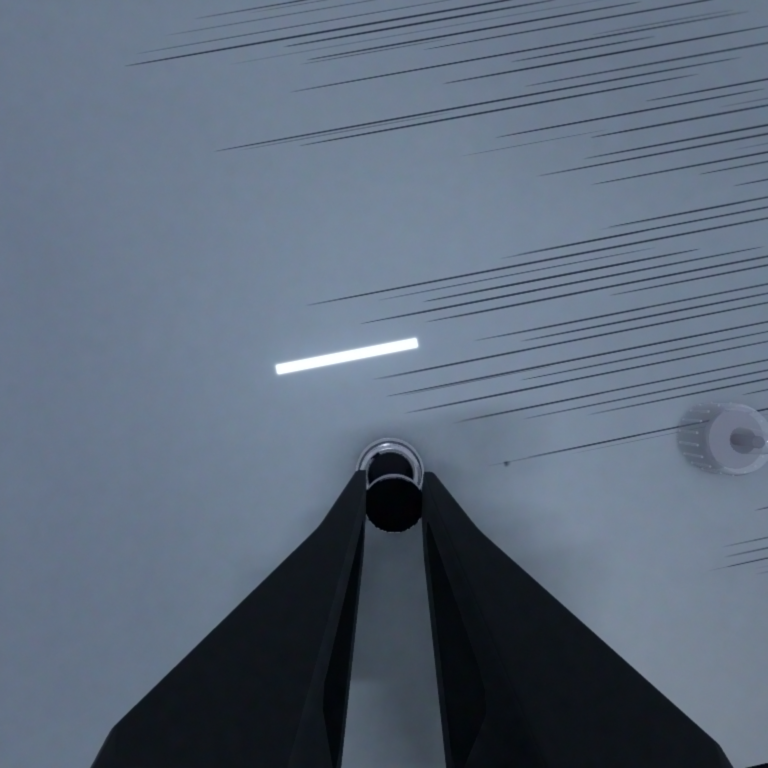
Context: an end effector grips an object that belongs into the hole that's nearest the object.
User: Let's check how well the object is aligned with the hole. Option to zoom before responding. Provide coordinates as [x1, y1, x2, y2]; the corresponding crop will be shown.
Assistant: [340, 420, 480, 560]
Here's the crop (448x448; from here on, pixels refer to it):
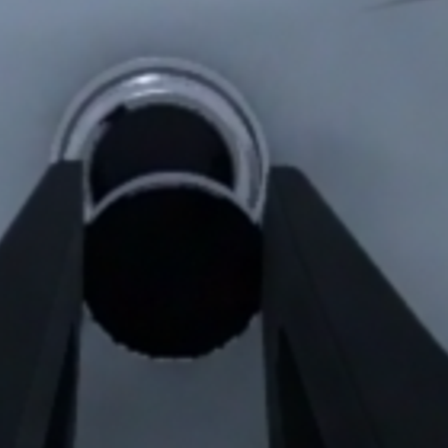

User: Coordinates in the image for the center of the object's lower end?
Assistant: [172, 258]

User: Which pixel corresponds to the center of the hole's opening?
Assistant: [161, 179]

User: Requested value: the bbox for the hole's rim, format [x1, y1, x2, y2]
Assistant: [74, 93, 246, 267]

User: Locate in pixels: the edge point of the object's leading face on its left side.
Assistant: [77, 257]

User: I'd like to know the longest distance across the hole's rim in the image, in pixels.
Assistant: 175

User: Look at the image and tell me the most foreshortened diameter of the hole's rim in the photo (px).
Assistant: 171

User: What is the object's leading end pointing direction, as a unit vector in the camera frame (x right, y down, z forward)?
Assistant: [0.01, -0.16, 0.99]

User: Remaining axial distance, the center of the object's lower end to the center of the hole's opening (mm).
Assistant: Hard to tell from nearly end-on: probably 14 to 29 mm. A side view would help.

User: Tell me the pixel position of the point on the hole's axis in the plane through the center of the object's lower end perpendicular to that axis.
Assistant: [168, 239]

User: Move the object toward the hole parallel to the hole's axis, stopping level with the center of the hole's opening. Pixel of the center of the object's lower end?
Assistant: [163, 195]

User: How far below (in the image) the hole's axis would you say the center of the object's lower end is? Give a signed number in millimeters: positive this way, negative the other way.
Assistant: 1.9

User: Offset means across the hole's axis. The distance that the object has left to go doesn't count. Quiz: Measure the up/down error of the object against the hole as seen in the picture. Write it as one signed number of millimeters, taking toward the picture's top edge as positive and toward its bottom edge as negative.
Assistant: -1.9 mm
